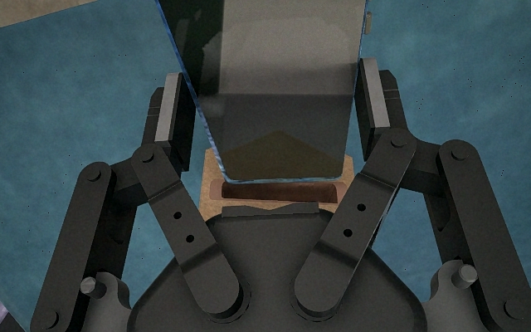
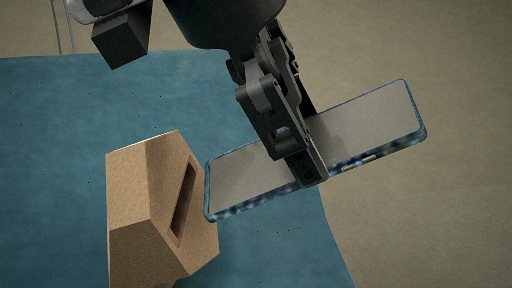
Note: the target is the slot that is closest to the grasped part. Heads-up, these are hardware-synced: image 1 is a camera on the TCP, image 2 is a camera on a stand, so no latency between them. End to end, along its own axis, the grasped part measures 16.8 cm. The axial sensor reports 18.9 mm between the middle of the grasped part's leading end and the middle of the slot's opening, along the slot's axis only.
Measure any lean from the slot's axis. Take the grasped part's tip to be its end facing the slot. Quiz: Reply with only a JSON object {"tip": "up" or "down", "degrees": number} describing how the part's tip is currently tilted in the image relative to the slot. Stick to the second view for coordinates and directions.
{"tip": "down", "degrees": 6}
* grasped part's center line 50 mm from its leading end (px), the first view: (276, 128)
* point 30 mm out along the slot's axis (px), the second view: (219, 189)
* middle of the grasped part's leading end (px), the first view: (282, 177)
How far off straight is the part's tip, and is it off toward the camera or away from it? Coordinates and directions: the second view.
7°, toward the camera
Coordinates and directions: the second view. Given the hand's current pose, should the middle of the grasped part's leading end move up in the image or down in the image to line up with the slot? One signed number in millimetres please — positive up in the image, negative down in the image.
-0.6
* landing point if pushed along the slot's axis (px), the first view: (279, 191)
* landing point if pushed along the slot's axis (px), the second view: (183, 199)
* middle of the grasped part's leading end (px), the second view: (205, 192)
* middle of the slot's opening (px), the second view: (184, 199)
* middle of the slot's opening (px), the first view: (279, 190)
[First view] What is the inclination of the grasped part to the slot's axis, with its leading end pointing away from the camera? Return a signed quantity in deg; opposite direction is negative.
2
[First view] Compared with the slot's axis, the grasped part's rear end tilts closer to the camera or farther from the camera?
closer
